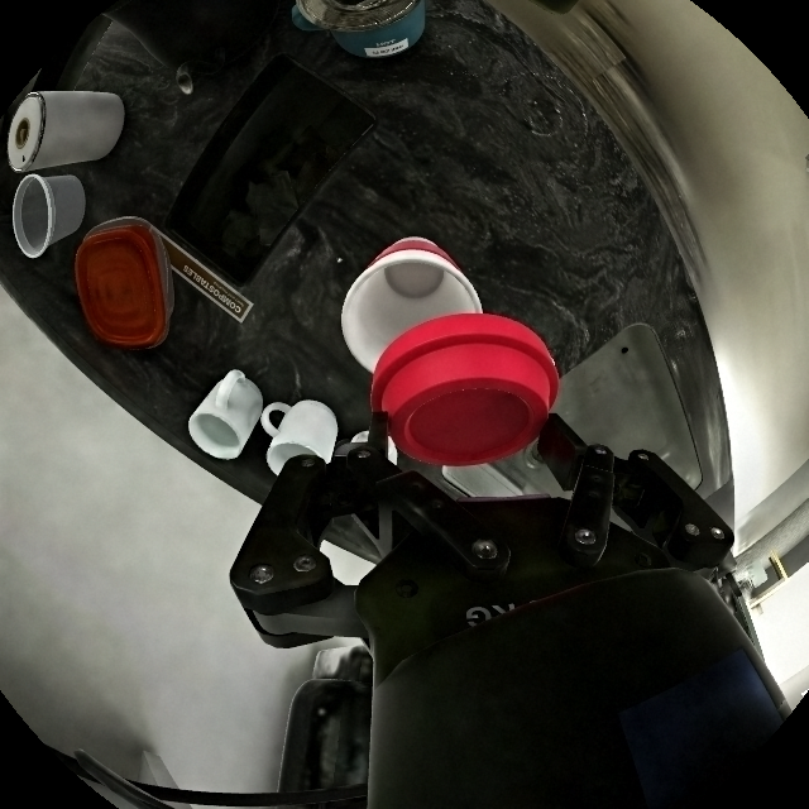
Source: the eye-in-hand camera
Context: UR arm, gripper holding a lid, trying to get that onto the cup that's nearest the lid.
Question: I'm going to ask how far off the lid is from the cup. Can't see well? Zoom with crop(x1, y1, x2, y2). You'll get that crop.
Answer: crop(260, 130, 620, 490)
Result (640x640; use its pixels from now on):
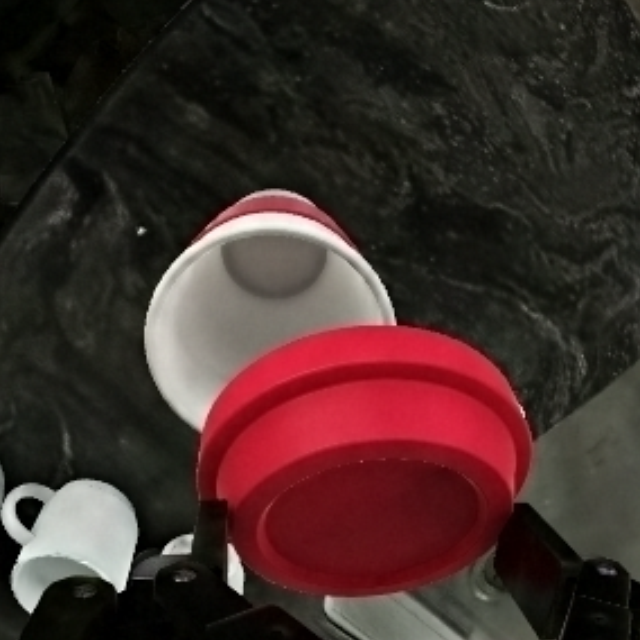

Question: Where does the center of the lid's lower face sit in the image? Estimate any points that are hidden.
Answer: [362, 449]

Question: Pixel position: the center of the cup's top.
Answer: [270, 348]

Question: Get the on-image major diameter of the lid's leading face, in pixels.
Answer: 318

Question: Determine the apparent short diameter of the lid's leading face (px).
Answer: 210

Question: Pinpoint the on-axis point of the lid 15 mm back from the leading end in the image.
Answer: [368, 490]

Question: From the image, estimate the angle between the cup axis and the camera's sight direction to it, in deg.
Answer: 23

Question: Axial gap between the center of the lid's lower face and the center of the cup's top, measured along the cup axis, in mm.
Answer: 47.5 mm

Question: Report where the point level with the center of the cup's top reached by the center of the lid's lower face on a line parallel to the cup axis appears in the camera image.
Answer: [347, 379]

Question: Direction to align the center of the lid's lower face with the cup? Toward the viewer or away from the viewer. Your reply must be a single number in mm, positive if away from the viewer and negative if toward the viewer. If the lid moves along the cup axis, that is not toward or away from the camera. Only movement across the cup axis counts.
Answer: -14.9

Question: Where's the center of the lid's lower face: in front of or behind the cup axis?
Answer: behind

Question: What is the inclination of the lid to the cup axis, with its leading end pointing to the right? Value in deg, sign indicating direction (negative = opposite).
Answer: 0

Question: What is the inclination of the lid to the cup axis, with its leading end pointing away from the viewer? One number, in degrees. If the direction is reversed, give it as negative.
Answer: -17

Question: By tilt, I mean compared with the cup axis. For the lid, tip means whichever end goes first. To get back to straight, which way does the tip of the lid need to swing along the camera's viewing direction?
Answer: Away from the camera
